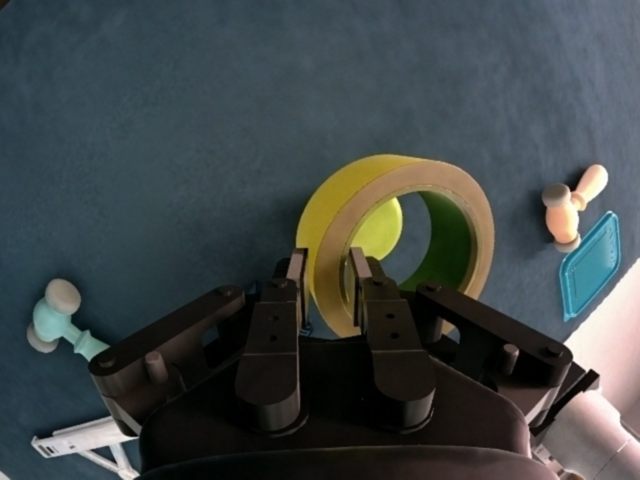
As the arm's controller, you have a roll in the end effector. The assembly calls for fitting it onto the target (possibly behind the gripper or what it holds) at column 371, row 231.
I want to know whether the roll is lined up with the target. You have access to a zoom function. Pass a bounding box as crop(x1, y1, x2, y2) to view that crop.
crop(250, 140, 520, 410)
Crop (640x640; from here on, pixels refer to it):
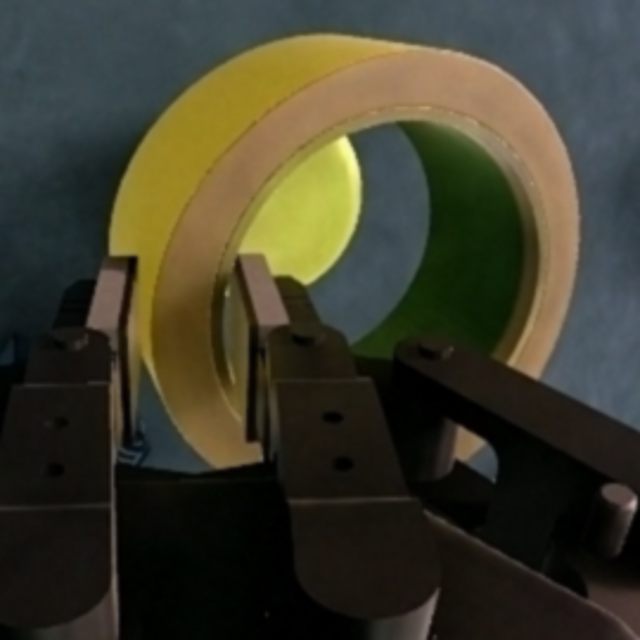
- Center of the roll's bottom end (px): (306, 231)
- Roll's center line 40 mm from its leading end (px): (377, 284)
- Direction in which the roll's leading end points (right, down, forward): [-0.22, -0.29, 0.93]
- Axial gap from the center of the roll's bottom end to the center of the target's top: 3.5 mm
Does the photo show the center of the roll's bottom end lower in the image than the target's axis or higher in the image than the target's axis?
Lower
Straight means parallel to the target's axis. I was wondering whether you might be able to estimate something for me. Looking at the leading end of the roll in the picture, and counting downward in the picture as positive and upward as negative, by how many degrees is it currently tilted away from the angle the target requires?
-1.6°
